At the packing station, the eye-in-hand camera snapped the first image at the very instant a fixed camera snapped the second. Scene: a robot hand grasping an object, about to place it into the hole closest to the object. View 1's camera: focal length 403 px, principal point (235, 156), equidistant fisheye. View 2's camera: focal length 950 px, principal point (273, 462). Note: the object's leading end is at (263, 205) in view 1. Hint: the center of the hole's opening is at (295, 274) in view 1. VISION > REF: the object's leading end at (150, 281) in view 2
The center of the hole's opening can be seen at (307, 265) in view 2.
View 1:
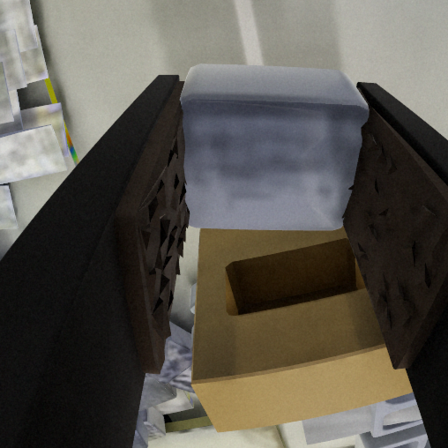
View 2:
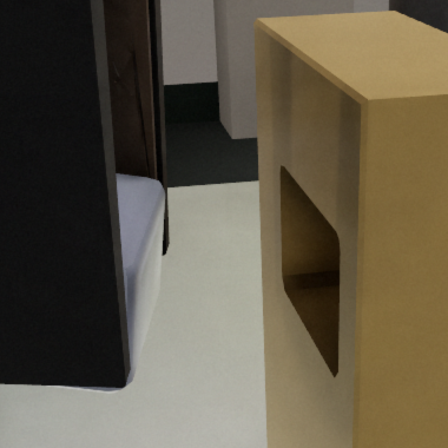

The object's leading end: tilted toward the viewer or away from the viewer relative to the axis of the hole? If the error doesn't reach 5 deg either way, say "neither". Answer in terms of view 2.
toward
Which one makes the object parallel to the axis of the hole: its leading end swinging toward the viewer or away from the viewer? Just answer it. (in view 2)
away
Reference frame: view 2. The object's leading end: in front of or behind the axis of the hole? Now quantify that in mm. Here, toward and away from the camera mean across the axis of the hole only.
4.5 mm in front
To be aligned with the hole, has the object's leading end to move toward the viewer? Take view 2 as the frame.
no
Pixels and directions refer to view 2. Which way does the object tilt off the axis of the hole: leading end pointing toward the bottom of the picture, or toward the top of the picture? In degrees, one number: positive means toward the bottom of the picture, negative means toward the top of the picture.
13
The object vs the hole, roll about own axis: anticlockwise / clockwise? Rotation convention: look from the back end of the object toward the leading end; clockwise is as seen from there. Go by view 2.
clockwise
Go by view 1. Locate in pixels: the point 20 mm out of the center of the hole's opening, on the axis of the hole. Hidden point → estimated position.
(283, 205)
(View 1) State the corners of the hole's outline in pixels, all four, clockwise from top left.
(224, 263), (352, 236), (375, 285), (226, 317)
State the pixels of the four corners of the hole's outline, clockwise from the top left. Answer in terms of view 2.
(279, 161), (340, 236), (338, 384), (282, 286)
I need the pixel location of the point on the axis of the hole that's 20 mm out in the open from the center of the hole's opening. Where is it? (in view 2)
(162, 279)
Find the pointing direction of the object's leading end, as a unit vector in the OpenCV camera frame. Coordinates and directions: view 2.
[0.99, 0.12, 0.05]
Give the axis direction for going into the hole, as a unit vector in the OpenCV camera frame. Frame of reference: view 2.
[0.98, -0.13, 0.16]
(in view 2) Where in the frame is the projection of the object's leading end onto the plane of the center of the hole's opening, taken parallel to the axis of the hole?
(314, 265)
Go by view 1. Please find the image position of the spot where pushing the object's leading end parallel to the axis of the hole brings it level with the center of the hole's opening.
(278, 282)
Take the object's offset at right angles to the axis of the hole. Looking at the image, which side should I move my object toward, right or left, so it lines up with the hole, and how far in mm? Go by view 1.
Right, 4.2 mm
